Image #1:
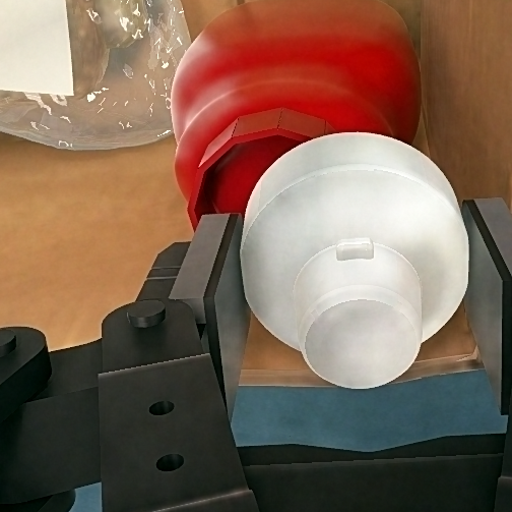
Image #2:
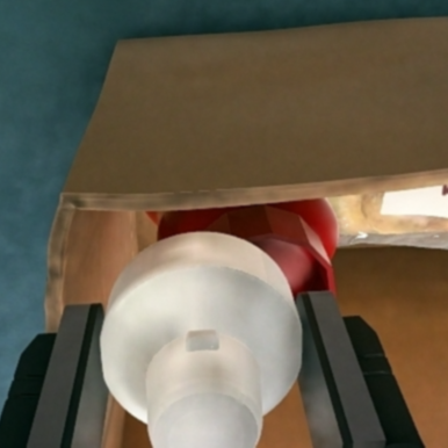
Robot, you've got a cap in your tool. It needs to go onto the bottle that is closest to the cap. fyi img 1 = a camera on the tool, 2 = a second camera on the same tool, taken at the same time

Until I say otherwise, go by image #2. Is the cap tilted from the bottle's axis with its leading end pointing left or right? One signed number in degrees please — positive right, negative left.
1
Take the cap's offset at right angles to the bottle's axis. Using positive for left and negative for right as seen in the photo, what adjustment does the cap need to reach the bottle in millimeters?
-15 mm
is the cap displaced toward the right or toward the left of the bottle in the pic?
toward the left
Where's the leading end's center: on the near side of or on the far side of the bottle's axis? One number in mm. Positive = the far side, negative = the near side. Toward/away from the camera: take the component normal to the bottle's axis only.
-3
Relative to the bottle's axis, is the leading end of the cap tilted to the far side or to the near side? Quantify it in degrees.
6 degrees to the far side
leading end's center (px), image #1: (352, 229)
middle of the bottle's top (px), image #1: (276, 213)
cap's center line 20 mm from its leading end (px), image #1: (356, 288)
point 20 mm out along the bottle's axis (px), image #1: (268, 259)
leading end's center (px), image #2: (201, 314)
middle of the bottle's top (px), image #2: (263, 297)
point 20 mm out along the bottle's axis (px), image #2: (277, 357)
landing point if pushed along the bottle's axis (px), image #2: (200, 297)
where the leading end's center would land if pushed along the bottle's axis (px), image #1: (351, 216)
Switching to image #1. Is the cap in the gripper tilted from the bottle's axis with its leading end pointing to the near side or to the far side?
near side
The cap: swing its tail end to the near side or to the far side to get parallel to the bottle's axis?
near side
